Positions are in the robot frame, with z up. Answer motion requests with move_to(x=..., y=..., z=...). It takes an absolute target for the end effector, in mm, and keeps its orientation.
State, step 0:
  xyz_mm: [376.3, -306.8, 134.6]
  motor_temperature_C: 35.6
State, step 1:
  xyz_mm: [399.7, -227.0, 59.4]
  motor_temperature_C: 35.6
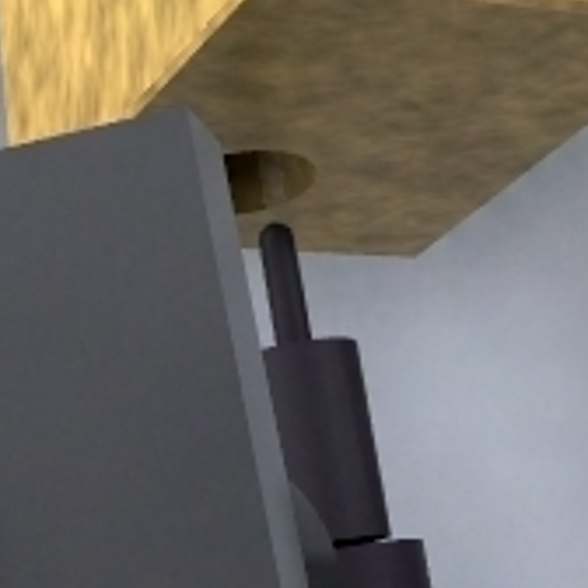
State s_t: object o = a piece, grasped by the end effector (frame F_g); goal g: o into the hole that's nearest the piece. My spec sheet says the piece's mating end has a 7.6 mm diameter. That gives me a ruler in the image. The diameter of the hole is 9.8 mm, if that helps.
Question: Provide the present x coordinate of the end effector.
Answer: 399.7
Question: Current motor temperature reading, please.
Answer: 35.6 C
